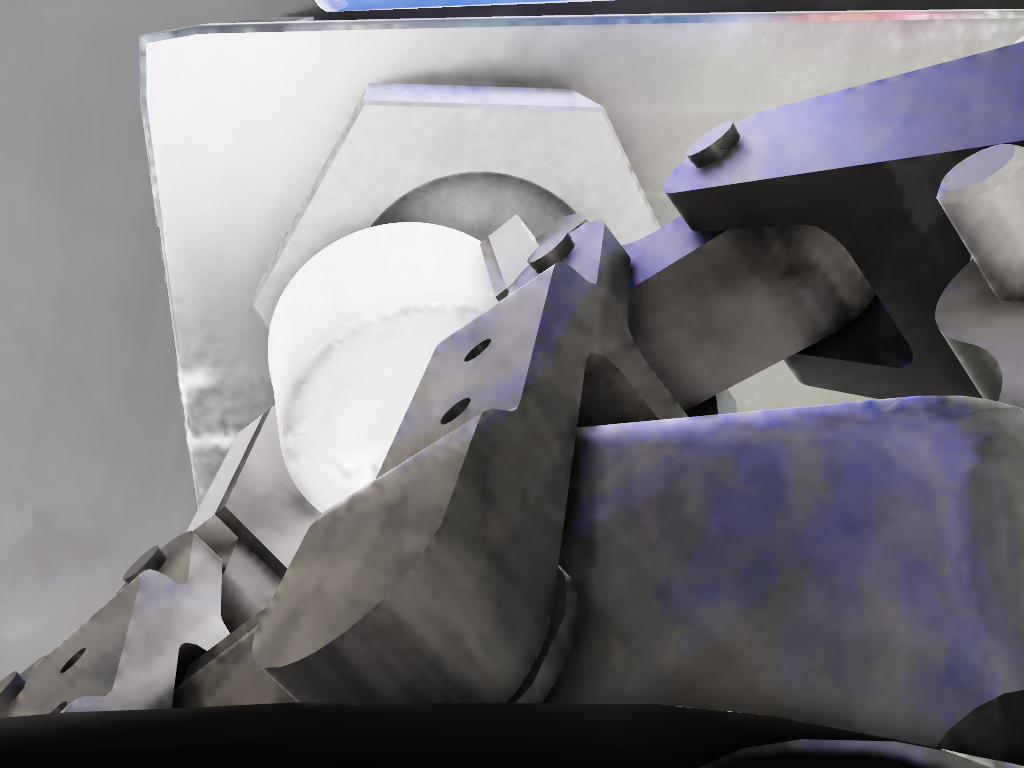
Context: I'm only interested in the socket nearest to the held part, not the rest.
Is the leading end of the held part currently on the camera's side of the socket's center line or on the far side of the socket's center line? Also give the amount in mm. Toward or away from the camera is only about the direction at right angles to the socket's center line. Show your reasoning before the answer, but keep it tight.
Leading end at (404, 346), socket at (479, 306)
Gap along the axis ≈ 5.0 mm
Pushed straight in, it lands at (404, 335)
Its miss has a component of 21.1 px away from the camera
Scale that way ≈ 6.03 px/mm
Offset = 21.1 / 6.03 = 3.5 mm
=> far side, 3.5 mm
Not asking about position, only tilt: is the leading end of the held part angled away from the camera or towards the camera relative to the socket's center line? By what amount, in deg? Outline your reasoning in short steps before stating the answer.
If it were straight, the held part would be seen about 20° from end-on
It's seen about 30° from end-on
Its tail end leans 30 - 20 = 10° away from the camera, so its leading end points towards the camera
=> towards, 10°
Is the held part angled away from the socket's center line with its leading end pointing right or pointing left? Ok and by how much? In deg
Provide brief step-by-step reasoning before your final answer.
Leading end at (404, 346)
10 mm back along its center line: (413, 379)
If it were straight, that would be at (404, 369)
The difference has a component of 8.1 px right
At about 6.96 px/mm, that's 8.1 / 6.96 = 1.2 mm
Its tail end leans asin(1.2 / 10) = 7° that way, so its leading end points left
=> left, 7°
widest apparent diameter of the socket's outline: 265 px
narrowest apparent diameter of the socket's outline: 254 px
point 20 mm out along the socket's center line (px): (489, 348)
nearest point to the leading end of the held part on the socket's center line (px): (481, 315)
